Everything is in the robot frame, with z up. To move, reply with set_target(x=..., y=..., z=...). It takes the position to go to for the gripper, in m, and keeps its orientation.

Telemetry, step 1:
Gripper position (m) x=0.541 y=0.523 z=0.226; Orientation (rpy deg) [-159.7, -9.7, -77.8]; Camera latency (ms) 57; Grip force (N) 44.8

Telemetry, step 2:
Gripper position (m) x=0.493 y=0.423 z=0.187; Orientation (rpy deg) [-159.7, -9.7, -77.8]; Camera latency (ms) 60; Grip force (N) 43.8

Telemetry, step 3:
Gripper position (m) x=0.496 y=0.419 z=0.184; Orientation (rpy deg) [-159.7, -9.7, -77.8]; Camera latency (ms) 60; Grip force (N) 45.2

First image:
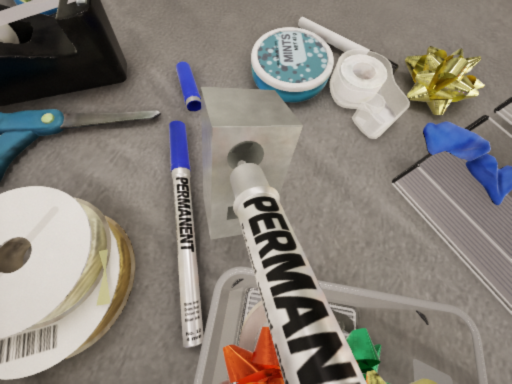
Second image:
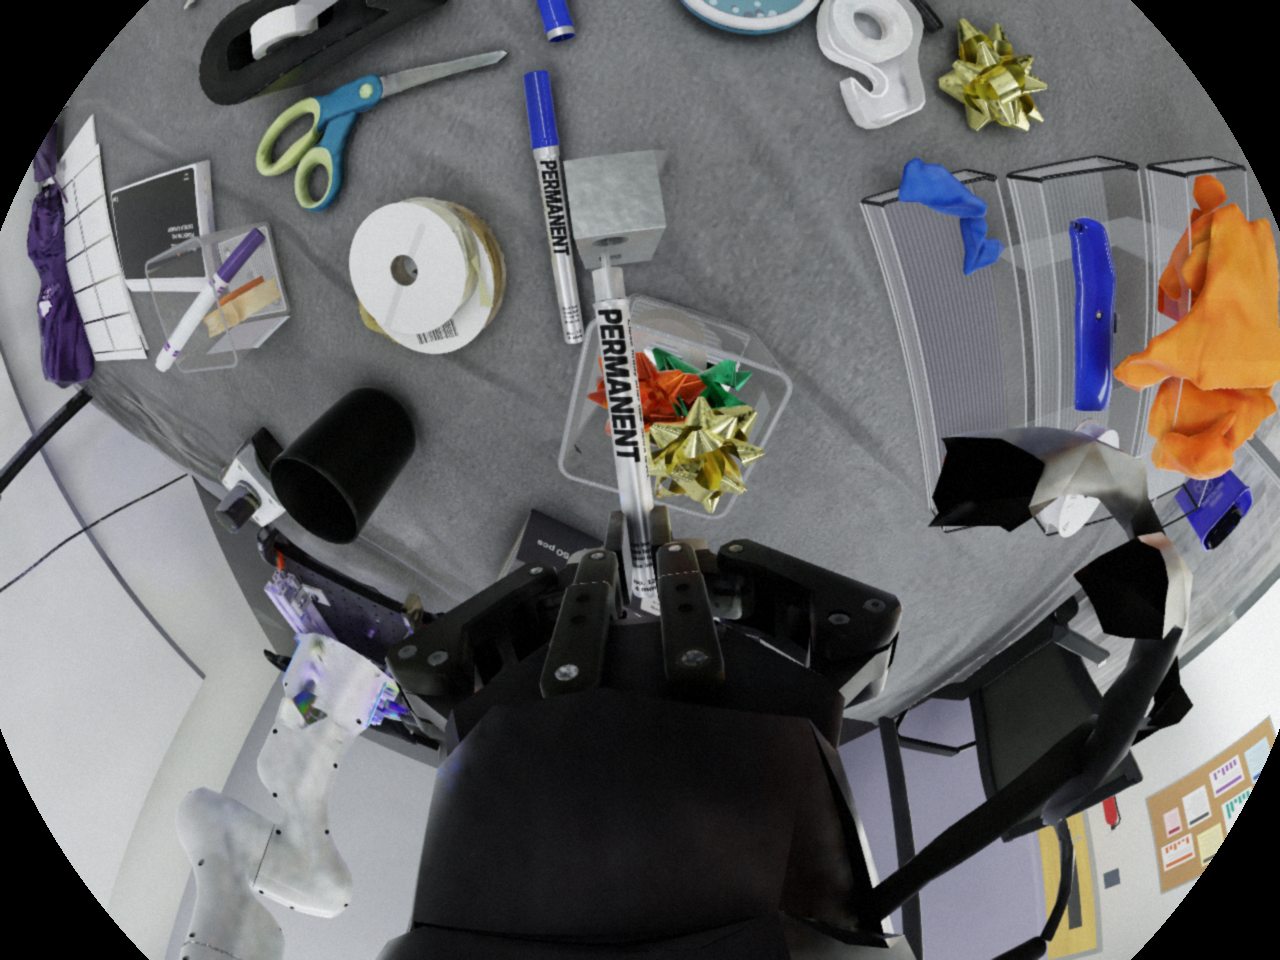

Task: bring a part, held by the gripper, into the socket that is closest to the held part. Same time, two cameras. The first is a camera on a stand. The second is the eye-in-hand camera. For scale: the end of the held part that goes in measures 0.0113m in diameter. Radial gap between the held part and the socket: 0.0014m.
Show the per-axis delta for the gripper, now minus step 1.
x=-0.045 y=-0.104 z=-0.042
